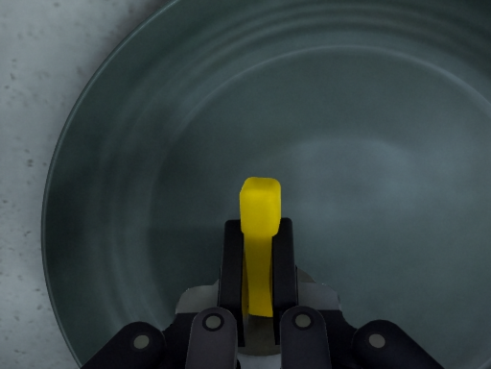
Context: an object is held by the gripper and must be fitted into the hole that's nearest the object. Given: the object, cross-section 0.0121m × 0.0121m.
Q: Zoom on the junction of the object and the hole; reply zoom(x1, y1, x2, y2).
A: zoom(180, 179, 370, 369)
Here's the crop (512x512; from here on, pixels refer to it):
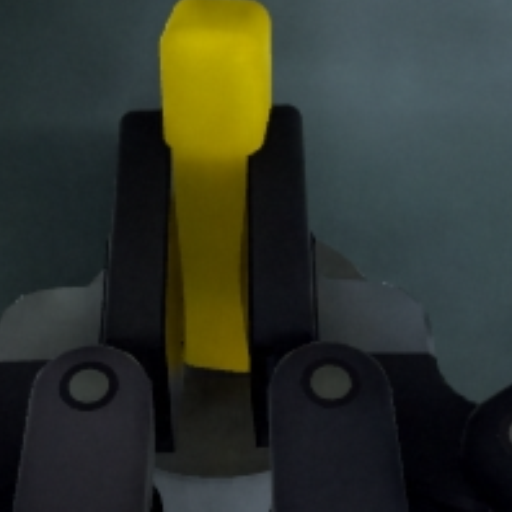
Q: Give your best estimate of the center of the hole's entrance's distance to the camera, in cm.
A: 19.0 cm
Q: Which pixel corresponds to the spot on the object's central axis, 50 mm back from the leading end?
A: x=215, y=34
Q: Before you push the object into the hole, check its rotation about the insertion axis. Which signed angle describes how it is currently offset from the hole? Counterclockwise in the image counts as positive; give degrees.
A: -8.6°
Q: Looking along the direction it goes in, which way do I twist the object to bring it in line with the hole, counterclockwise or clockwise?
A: Twist it 8.6° counterclockwise.
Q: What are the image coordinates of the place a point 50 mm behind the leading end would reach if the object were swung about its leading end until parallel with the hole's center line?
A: x=190, y=60
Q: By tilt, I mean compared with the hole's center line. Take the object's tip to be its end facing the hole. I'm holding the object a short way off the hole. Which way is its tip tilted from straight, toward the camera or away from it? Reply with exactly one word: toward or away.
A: toward
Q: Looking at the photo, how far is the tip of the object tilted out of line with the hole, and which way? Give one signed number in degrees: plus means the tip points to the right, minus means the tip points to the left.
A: -3.8°
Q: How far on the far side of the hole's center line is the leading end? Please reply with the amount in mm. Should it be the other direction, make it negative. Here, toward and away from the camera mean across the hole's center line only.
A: -3.7
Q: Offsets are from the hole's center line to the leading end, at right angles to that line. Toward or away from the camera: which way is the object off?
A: Toward the camera
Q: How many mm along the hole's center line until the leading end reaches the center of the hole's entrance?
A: 2.4 mm
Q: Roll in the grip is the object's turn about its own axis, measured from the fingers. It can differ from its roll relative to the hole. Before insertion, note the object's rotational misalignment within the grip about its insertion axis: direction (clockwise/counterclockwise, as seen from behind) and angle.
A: Clockwise, 10.0°
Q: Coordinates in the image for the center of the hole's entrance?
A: x=223, y=336
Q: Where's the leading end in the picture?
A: x=224, y=346
